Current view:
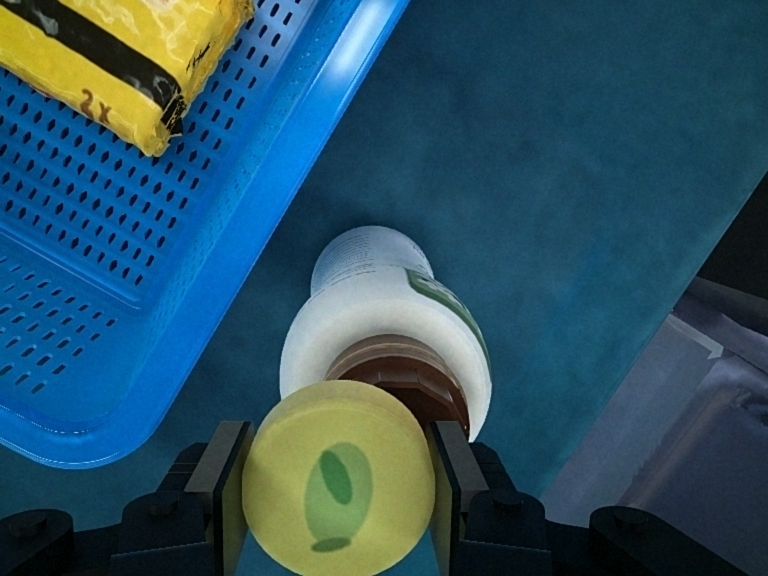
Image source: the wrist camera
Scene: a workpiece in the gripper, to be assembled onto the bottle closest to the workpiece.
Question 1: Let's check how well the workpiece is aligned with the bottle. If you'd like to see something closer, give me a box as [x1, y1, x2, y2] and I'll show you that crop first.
[120, 116, 580, 576]
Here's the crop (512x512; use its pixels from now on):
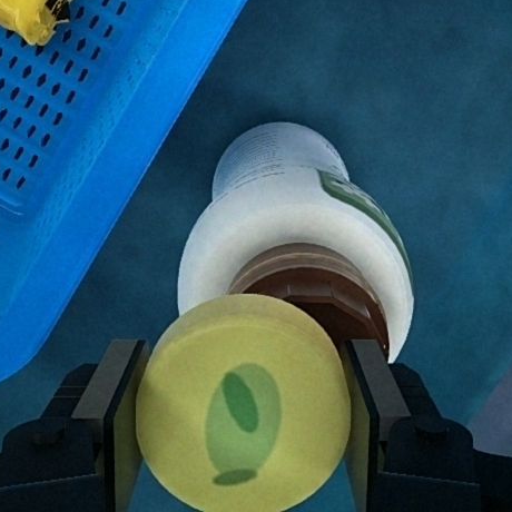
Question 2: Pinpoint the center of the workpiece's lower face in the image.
(245, 386)
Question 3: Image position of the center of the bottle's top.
(307, 372)
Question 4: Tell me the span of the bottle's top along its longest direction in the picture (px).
163
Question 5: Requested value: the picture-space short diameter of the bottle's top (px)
152
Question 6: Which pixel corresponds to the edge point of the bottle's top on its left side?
(224, 377)
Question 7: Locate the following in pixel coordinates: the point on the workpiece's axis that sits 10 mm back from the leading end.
(244, 409)
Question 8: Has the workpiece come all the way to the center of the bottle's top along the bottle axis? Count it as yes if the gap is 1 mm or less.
No
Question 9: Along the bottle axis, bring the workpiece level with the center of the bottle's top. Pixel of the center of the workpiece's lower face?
(245, 378)
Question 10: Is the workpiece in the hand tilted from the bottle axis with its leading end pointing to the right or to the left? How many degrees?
0°
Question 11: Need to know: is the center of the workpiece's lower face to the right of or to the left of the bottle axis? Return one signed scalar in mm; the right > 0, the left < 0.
-12.7
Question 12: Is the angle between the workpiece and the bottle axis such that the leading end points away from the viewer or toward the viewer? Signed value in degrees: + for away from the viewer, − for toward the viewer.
0
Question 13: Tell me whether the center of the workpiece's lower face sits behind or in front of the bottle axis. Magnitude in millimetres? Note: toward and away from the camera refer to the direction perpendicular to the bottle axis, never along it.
0.5 mm behind
